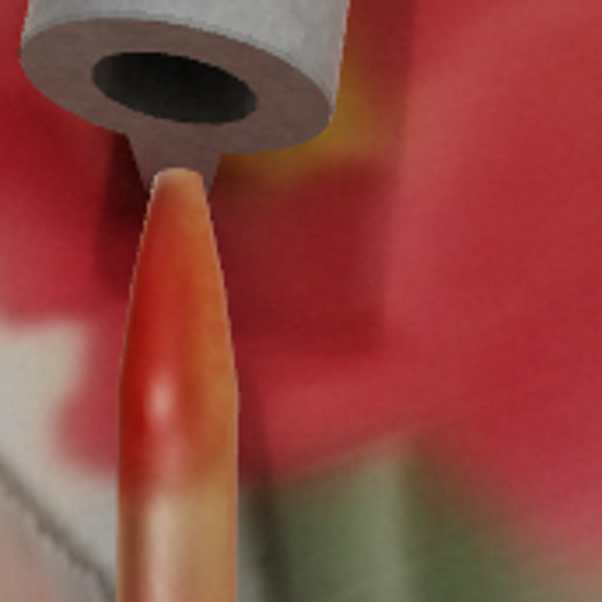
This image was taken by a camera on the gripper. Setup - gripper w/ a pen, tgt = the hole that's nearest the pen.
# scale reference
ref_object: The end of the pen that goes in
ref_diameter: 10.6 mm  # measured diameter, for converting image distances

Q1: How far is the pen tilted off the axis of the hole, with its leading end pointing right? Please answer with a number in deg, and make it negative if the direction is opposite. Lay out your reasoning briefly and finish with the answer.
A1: Leading end at (178, 177)
30 mm back along its center line: (177, 520)
If it were straight, that would be at (119, 515)
The difference has a component of 57.5 px right
At about 12.03 px/mm, that's 57.5 / 12.03 = 4.8 mm
Its back end leans asin(4.8 / 30) = 9° that way, so its leading end points left
Answer: -9
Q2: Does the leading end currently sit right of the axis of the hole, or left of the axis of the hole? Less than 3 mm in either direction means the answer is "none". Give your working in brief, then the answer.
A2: Leading end at (178, 177), hole at (173, 89)
Gap along the axis ≈ 6.7 mm
Pushed straight in, it lands at (190, 109)
Its miss has a component of 19.9 px right
Scale that way ≈ 10.77 px/mm
Offset = 19.9 / 10.77 = 1.8 mm
Answer: none
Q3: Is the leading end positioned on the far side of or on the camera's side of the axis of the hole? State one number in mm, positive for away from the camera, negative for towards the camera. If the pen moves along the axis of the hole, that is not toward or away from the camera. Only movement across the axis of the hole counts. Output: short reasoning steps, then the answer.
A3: Leading end at (178, 177), hole at (173, 89)
Gap along the axis ≈ 6.7 mm
Pushed straight in, it lands at (190, 109)
Its miss has a component of 17.0 px away from the camera
Scale that way ≈ 4.09 px/mm
Offset = 17.0 / 4.09 = 4.2 mm
Answer: 4.2
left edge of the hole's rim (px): (89, 72)
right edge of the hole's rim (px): (258, 106)
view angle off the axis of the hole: 68°
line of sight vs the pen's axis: 69°
